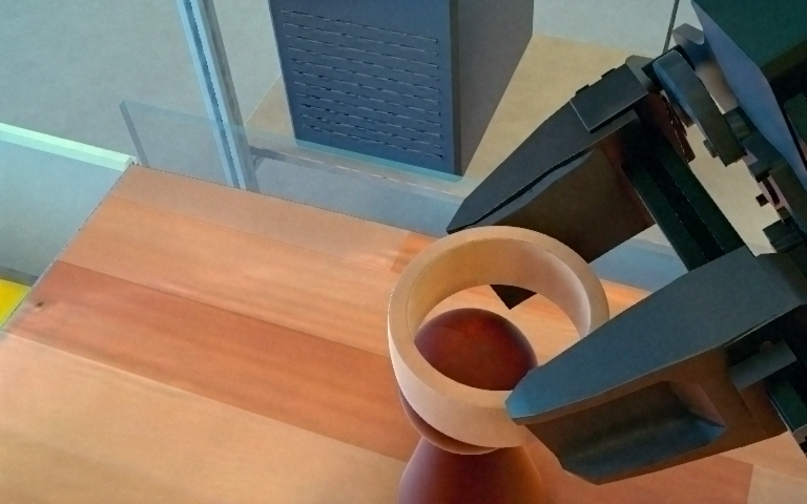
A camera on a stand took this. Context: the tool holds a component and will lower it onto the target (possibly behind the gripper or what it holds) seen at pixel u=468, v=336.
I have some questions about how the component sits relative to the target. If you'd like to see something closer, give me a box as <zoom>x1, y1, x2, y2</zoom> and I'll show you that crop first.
<zoom>280, 180, 600, 500</zoom>
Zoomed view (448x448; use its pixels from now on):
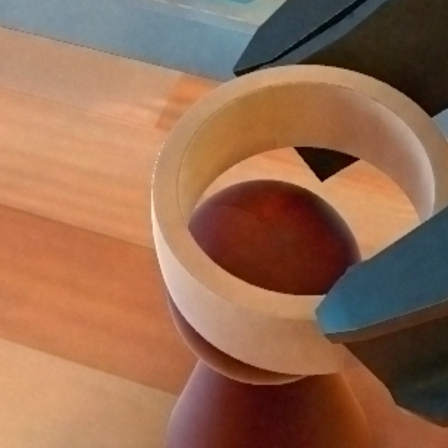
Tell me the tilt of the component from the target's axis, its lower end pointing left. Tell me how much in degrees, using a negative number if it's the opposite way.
-0.1
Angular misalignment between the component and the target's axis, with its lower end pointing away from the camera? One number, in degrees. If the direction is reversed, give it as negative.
2.9
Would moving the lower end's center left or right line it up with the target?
left
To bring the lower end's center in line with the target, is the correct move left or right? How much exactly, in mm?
left, 5.8 mm
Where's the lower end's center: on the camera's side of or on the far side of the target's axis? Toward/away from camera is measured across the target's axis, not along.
camera's side
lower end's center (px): [304, 244]
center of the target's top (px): [263, 219]
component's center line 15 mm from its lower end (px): [305, 184]
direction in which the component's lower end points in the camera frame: [0.07, 0.61, 0.79]
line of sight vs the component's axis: 31.7°
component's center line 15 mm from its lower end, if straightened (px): [305, 179]
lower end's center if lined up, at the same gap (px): [263, 205]
